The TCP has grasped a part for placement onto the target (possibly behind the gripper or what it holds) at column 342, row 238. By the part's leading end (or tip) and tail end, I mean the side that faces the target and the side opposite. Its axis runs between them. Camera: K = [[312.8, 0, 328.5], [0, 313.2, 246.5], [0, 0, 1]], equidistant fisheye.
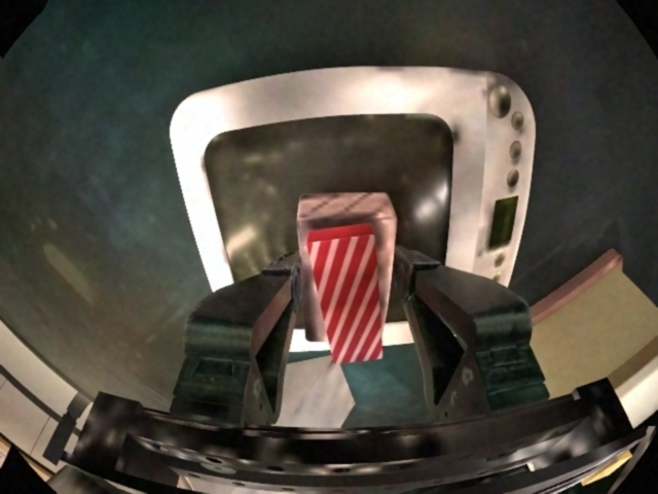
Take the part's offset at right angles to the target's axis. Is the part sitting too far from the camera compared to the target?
Yes
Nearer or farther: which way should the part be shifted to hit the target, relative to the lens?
Nearer
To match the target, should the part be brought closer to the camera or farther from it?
Closer
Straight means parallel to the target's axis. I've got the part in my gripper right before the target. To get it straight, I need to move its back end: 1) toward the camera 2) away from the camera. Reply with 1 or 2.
1
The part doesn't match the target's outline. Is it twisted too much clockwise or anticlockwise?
clockwise
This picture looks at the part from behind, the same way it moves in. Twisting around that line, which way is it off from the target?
Clockwise.
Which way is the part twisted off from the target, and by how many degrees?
Clockwise, 4.7°
